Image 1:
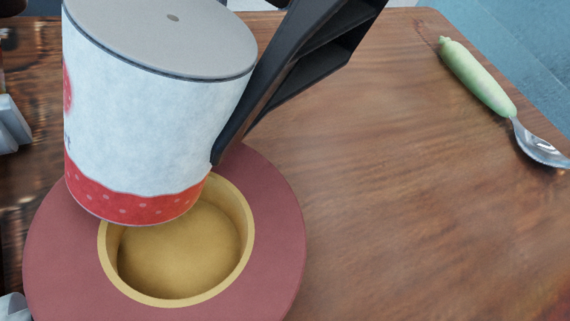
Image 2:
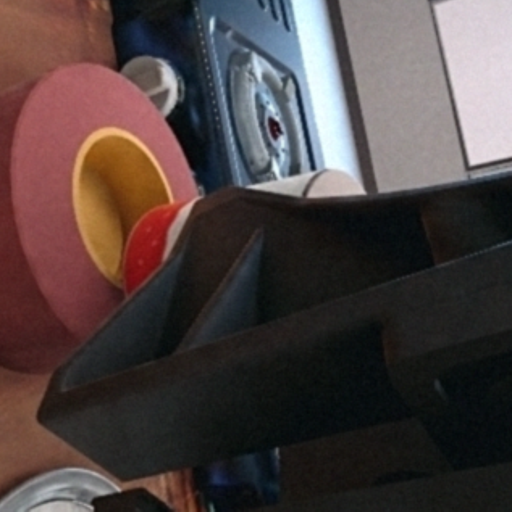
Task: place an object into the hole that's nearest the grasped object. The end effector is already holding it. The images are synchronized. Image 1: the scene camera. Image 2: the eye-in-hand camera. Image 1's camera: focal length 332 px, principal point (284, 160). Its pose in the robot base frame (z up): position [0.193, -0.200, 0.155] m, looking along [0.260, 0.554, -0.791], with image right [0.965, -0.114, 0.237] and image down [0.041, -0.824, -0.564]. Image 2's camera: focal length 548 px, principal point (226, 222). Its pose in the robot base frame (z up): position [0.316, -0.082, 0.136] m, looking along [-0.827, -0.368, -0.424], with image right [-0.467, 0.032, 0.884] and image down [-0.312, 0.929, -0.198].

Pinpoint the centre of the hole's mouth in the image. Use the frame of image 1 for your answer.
(181, 228)

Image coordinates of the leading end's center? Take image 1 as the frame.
(139, 173)

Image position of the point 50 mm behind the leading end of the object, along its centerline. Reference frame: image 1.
(164, 56)

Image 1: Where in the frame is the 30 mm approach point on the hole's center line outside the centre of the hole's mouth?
(180, 185)

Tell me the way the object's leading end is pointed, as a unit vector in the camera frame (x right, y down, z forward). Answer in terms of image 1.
[-0.41, 0.64, 0.64]

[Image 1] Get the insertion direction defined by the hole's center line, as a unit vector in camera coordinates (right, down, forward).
[-0.24, 0.56, 0.79]

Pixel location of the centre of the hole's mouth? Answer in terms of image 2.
(132, 210)

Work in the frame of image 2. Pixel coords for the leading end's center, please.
(175, 275)

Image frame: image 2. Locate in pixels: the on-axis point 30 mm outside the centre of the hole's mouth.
(215, 188)

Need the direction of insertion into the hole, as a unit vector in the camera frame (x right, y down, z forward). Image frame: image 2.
[-0.88, 0.20, 0.42]

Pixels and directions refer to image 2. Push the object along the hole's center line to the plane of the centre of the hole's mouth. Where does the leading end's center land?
(158, 278)

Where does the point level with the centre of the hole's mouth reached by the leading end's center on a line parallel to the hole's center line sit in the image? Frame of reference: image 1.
(141, 182)

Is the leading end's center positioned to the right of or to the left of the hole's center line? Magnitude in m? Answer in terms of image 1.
left, 0.011 m

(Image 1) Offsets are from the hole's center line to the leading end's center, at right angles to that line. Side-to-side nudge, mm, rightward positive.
11 mm

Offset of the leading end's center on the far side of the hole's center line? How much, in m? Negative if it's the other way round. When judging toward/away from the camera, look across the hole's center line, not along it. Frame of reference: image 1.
+0.021

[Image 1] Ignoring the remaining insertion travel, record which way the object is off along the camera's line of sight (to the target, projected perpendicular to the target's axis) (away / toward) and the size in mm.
Away, 21 mm

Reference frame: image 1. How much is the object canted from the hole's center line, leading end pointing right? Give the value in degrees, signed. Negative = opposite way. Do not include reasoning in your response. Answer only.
-13

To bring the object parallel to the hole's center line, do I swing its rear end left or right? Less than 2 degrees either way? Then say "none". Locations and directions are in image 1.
left

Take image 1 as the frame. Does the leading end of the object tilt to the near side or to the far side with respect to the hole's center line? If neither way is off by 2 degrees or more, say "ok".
near side

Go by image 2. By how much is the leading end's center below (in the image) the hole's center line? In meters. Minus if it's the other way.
+0.023

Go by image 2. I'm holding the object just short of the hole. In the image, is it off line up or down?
down
